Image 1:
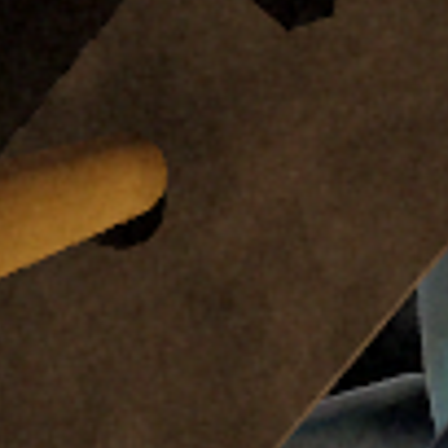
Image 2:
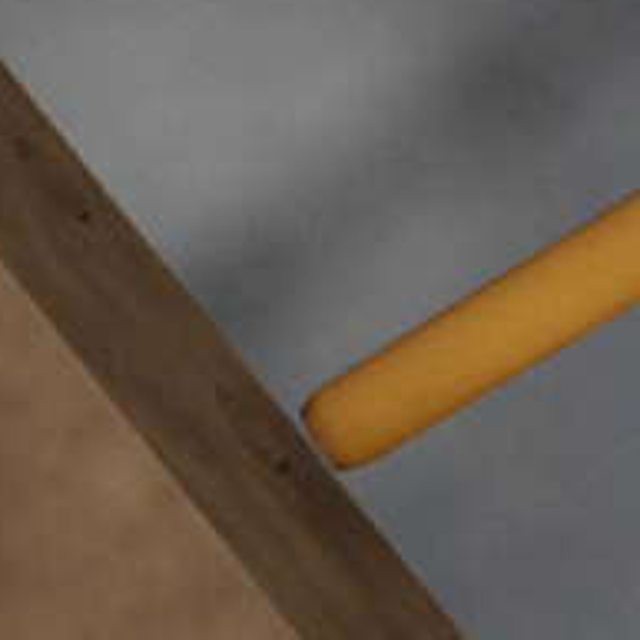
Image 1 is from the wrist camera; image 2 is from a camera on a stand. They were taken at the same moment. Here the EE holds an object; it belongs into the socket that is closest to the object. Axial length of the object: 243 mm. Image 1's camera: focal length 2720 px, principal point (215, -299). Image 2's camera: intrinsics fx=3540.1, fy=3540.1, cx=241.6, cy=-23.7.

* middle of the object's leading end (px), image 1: (130, 172)
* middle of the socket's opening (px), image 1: (117, 200)
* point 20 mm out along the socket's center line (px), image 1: (60, 268)
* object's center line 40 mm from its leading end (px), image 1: (13, 212)
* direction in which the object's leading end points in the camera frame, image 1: [0.16, 0.11, 0.98]
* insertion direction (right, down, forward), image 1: [0.17, -0.07, 0.98]
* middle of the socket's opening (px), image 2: (253, 430)
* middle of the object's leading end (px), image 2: (320, 440)
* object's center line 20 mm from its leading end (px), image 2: (562, 292)
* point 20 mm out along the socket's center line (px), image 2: (465, 250)
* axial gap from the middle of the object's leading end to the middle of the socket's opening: 3.2 mm
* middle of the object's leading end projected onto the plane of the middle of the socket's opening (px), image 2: (286, 468)
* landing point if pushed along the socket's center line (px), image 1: (138, 162)
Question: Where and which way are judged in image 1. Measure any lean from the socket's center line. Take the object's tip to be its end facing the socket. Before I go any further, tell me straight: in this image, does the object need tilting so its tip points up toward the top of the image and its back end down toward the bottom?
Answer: Yes
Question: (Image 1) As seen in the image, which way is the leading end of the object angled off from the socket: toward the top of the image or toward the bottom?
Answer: bottom
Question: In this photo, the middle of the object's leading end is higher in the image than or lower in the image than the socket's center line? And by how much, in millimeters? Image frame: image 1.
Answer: higher, 3.2 mm
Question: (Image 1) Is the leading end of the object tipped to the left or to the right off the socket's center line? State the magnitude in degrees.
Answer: left, 1 degree
